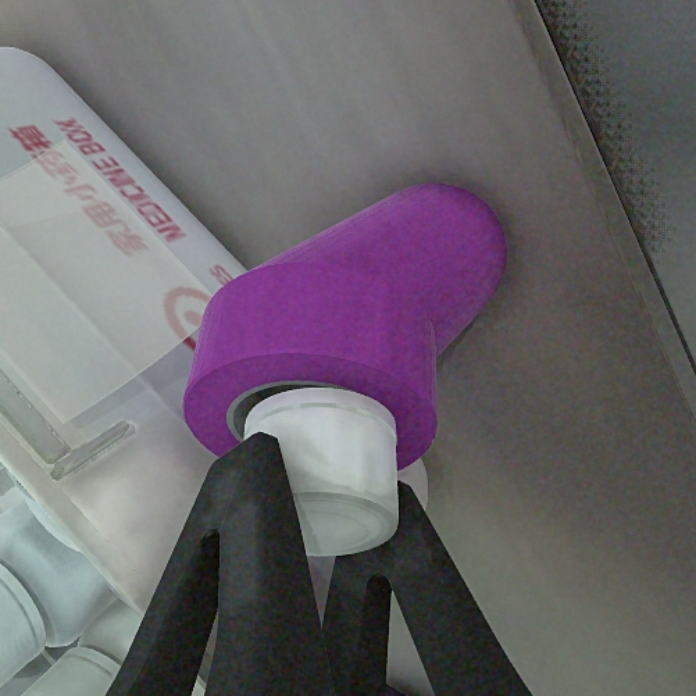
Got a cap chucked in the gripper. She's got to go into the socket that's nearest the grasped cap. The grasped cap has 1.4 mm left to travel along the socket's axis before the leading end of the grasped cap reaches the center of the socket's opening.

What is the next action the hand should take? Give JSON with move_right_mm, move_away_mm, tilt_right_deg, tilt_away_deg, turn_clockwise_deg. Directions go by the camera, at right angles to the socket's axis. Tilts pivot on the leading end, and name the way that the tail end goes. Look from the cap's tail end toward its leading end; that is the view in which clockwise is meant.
{"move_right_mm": -2.1, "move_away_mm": 2.1, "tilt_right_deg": -3, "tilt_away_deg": 0, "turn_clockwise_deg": 0}
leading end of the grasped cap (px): (320, 429)
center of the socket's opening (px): (309, 427)
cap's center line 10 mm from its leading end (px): (319, 482)
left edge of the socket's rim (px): (232, 420)
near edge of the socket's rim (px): (312, 384)
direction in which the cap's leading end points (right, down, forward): [0.00, -0.77, 0.64]
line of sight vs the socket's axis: 60°
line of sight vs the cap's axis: 60°
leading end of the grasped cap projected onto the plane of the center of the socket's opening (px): (321, 422)
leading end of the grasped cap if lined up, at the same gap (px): (308, 434)
